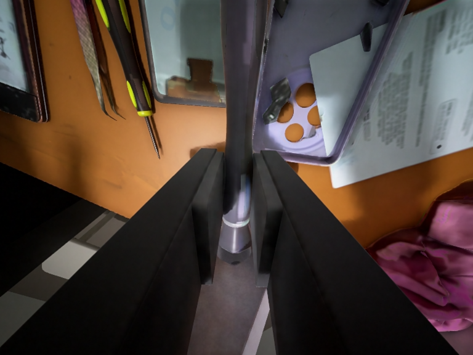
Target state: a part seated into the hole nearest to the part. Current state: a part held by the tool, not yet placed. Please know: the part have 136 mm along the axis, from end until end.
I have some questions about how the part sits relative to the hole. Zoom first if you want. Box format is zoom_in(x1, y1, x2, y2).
zoom_in(120, 110, 350, 340)
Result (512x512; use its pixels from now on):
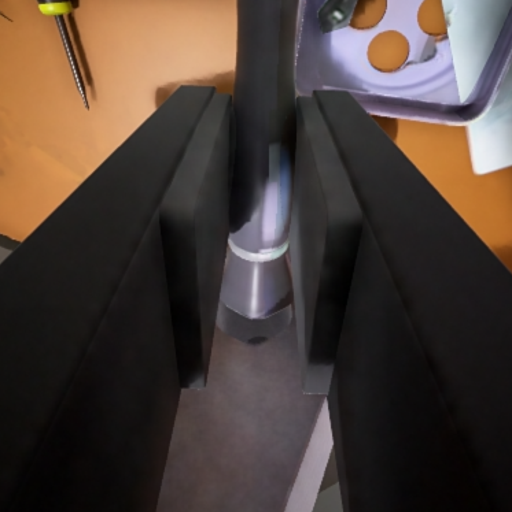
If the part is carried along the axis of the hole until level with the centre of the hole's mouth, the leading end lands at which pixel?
(258, 313)
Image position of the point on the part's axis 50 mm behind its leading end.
(264, 76)
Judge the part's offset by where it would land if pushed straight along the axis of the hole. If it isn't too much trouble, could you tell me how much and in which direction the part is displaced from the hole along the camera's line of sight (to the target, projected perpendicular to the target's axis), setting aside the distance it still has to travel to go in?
2 mm toward the camera
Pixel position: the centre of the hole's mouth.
(254, 306)
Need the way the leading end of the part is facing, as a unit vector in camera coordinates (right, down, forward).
[-0.03, 0.90, 0.44]
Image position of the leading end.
(256, 289)
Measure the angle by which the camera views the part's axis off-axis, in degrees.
41 degrees
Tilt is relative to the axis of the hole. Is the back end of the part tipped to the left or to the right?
right
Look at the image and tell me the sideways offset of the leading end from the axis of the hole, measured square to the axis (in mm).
2 mm
